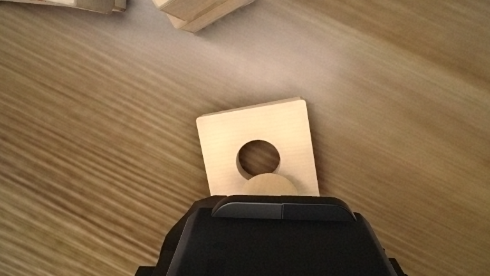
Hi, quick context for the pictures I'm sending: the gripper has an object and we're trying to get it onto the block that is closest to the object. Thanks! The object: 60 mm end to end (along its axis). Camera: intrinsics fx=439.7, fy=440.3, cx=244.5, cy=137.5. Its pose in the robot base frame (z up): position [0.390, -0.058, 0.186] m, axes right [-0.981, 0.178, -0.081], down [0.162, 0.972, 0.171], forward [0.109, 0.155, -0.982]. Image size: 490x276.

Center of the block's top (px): (258, 160)
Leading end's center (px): (268, 203)
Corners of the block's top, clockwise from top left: (195, 117), (305, 98), (321, 202), (215, 218)
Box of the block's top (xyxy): [195, 98, 321, 218]
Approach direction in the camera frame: [0.08, -0.17, 0.98]
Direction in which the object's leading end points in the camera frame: [0.04, -0.18, 0.98]
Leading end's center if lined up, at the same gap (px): (257, 166)
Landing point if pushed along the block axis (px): (269, 195)
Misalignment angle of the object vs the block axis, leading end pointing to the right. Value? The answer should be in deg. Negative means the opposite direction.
-2.1
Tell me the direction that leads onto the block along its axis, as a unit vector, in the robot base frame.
[0.00, 0.00, -1.00]
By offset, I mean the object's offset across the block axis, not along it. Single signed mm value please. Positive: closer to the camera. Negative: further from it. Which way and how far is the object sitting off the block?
-13.9
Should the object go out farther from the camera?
No
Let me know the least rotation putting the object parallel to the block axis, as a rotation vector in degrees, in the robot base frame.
[1, 2, 0]
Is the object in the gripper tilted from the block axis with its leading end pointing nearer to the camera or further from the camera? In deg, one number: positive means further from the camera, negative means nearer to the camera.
-0.4
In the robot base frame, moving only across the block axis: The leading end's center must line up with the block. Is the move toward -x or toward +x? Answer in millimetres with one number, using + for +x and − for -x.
1.8
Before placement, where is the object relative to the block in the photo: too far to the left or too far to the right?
It's too far to the right.
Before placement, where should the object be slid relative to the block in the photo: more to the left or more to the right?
It should be slid more to the left.
